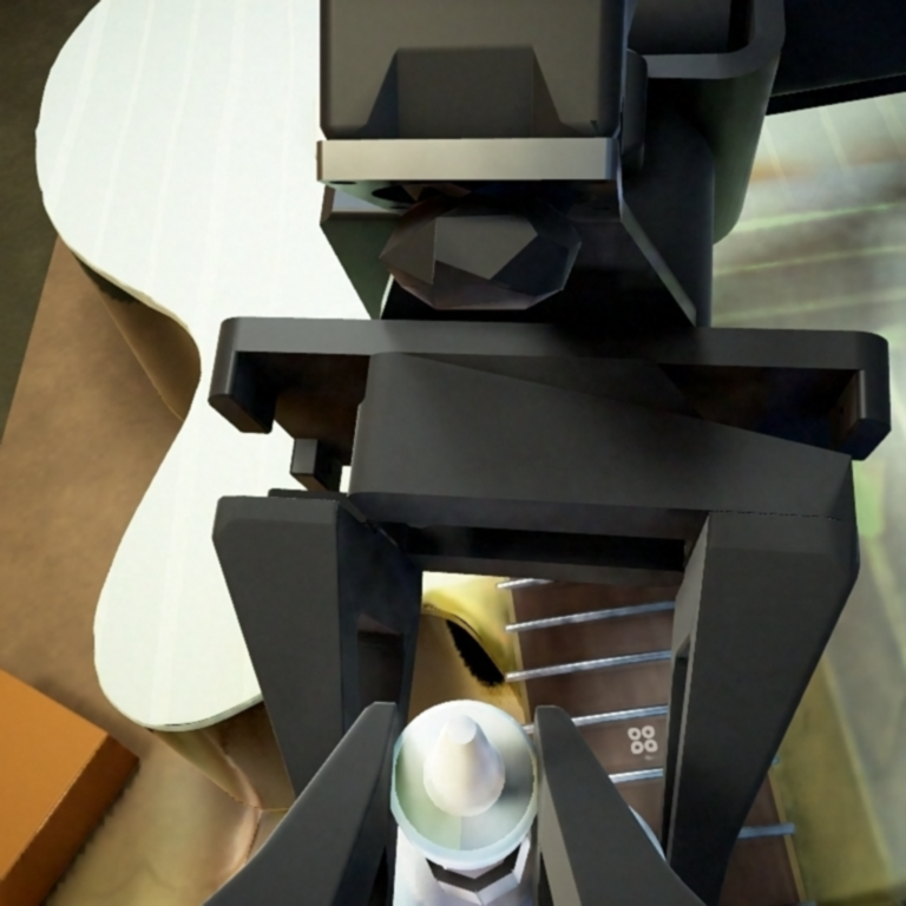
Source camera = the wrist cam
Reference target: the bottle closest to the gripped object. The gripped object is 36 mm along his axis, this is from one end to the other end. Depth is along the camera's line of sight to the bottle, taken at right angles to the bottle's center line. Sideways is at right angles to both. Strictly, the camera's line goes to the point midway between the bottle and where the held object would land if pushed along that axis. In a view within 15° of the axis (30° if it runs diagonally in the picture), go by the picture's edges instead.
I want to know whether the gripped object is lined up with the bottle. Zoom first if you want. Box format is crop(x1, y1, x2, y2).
crop(200, 476, 630, 906)
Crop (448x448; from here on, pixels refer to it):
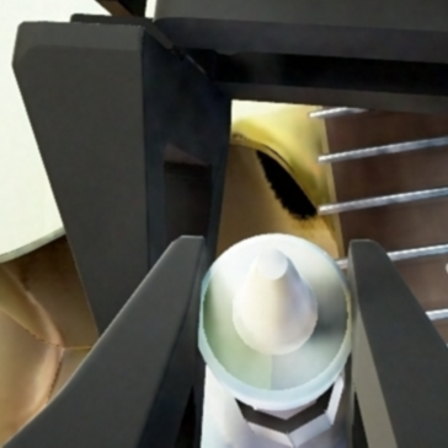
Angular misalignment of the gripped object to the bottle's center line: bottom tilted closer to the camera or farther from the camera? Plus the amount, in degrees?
9.4° farther
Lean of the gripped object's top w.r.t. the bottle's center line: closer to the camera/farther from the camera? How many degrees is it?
9.4° closer
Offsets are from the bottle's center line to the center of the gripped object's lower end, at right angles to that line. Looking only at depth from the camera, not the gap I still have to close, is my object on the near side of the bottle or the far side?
It's on the far side.
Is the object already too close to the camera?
No
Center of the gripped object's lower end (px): (276, 329)
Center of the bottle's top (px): (282, 372)
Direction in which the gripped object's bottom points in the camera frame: [0.02, 0.45, 0.89]
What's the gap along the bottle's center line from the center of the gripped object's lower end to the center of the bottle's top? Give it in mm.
Unclear from nearly end-on: roughly 0 to 12 mm. A look from the side would settle it.
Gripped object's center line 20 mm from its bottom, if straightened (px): (251, 268)
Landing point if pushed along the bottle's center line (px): (279, 338)
